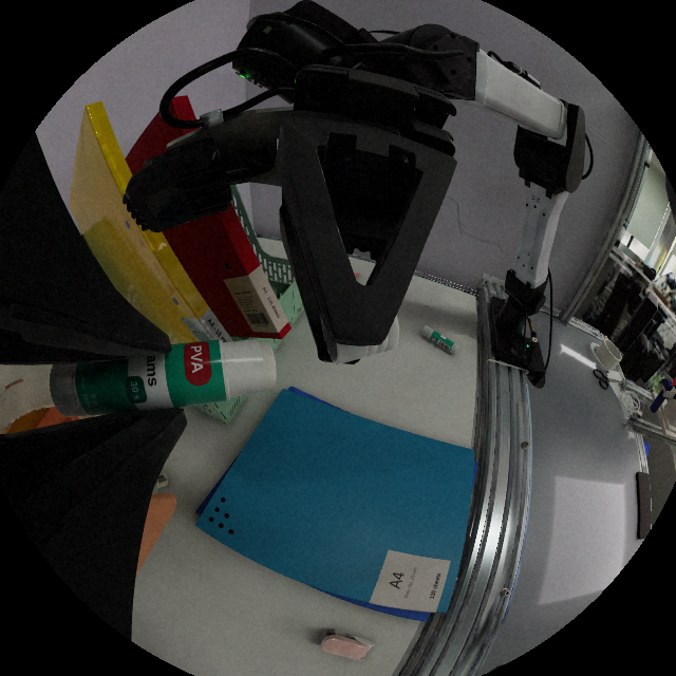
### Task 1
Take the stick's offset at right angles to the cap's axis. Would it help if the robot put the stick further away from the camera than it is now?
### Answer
No
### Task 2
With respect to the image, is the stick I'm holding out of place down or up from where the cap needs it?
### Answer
down
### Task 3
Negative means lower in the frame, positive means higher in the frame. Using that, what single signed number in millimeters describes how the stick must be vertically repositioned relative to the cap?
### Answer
+5 mm
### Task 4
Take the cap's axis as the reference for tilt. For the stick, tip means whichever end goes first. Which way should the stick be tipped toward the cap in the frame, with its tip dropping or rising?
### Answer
rising
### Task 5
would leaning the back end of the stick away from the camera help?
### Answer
yes
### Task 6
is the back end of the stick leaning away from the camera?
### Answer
no
